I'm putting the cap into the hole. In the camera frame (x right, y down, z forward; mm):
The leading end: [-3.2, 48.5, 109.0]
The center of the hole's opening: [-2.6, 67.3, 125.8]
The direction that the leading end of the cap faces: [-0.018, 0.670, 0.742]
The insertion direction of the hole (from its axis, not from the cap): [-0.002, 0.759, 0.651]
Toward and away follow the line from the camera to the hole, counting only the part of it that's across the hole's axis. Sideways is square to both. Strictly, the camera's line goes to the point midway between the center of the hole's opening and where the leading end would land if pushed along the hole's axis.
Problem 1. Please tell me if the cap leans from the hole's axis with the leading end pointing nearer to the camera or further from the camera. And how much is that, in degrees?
Further, 7°
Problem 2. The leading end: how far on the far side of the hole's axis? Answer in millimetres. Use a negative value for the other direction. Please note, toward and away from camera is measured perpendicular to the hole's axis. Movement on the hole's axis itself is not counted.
0
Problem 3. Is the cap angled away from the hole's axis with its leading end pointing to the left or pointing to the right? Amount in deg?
Left, 1°
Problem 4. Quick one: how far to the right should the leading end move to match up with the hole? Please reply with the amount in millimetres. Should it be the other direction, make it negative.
1
